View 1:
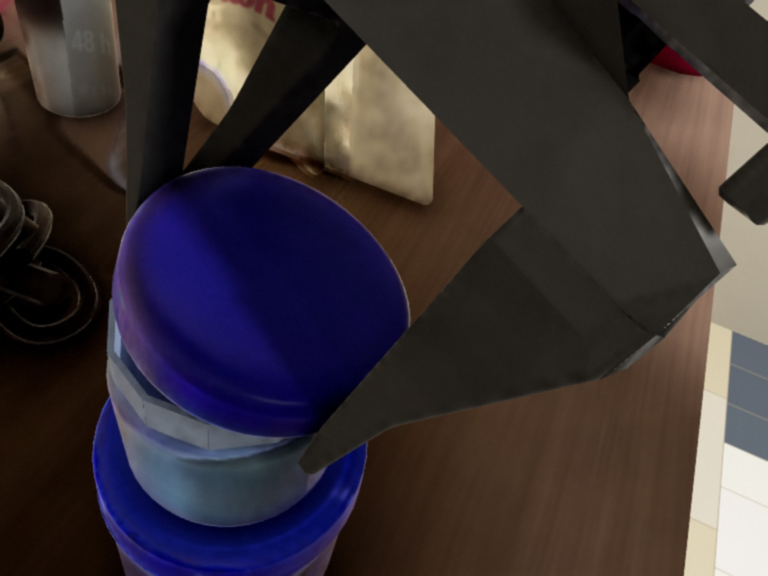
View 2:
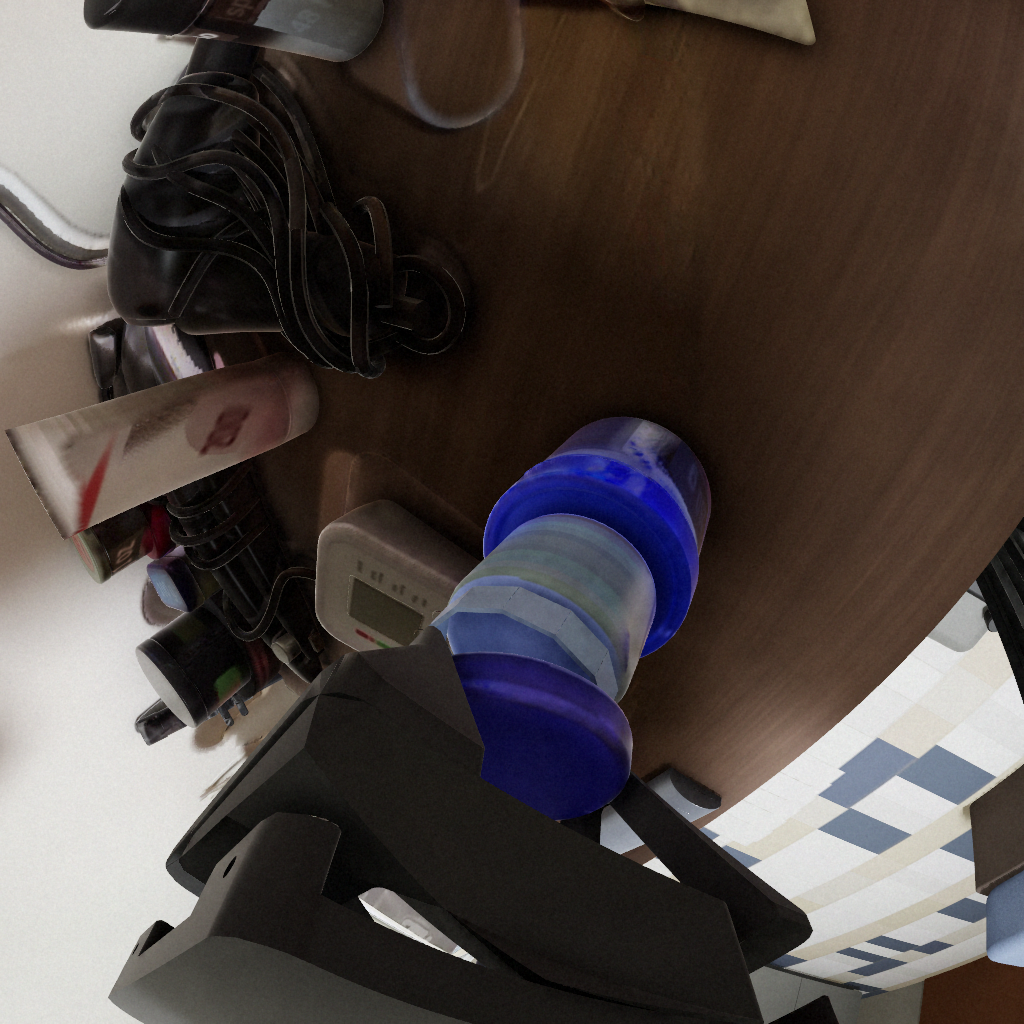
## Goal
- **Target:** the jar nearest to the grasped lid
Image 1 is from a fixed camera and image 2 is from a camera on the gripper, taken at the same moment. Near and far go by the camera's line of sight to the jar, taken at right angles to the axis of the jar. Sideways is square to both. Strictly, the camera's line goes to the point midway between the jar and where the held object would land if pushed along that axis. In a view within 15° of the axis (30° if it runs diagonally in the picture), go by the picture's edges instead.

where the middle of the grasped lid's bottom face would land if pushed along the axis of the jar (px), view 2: x=530, y=705
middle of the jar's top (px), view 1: x=234, y=318
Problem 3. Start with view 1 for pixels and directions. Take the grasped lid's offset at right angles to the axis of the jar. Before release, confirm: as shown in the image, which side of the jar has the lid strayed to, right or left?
Right
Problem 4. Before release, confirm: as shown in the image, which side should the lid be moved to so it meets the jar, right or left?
Left
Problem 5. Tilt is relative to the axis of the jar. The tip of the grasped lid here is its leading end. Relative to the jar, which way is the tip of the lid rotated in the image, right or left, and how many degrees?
Left, 14 degrees
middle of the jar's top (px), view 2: x=508, y=688
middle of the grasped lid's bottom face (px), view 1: x=261, y=312
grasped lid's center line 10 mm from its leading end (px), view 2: x=508, y=759
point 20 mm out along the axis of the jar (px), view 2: x=471, y=741
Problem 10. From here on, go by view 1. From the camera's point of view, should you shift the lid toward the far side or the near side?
The far side
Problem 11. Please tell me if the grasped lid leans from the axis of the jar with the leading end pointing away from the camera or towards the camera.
away
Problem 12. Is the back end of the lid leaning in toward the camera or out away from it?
toward
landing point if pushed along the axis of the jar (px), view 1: x=259, y=337
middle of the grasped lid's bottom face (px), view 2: x=516, y=727
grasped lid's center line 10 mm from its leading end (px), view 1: x=275, y=284
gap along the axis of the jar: 8.4 mm
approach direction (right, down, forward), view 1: [-0.17, 0.66, 0.73]
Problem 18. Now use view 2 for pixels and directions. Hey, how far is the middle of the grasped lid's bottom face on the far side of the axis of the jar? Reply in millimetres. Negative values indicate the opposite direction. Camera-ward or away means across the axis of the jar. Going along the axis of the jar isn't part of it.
1.3
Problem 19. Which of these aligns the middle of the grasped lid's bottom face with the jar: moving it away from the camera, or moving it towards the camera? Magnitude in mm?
towards, 1.3 mm
